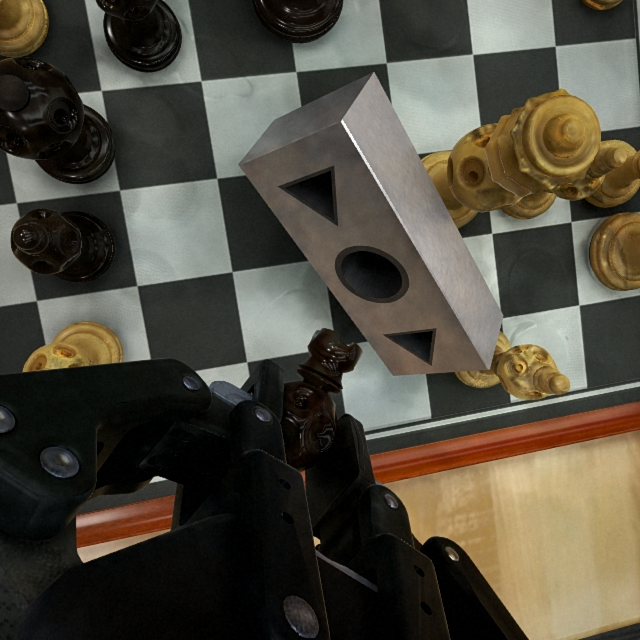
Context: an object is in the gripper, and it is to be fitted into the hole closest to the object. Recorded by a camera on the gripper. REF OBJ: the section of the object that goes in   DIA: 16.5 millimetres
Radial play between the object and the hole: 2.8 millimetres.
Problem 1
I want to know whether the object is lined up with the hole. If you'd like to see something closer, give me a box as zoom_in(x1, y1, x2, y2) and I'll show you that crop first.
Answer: zoom_in(190, 150, 480, 440)
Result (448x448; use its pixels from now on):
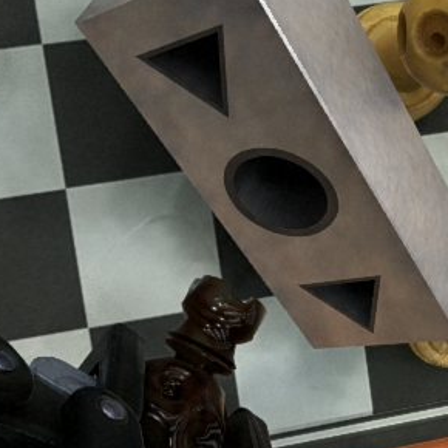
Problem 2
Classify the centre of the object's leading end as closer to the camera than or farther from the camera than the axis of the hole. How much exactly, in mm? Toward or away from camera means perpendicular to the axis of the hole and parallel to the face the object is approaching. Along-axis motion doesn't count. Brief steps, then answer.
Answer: Leading end at [232, 293], hole at [279, 193]
Gap along the axis ≈ 29.5 mm
Pushed straight in, it lands at [278, 195]
Its miss has a component of 1.6 px farther from the camera
Scale that way ≈ 3.0 px/mm
Offset = 1.6 / 3.0 = 0.5 mm
Final answer: 0.5 mm farther
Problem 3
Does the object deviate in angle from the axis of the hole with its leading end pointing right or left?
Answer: right
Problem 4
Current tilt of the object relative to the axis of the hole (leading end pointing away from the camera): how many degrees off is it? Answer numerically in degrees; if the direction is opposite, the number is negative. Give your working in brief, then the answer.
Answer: If it were straight, the object would be seen about 55° from end-on
It's seen about 75° from end-on
Its rear end leans 75 - 55 = 20° farther from the camera, so its leading end points closer to the camera
Final answer: -20
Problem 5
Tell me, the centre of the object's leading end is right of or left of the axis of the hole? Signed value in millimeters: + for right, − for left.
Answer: -0.1
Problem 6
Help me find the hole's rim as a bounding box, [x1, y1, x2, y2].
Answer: [233, 156, 327, 229]
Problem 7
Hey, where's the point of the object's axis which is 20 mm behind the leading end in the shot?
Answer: [187, 380]
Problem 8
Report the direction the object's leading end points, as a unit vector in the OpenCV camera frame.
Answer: [0.45, -0.85, 0.28]
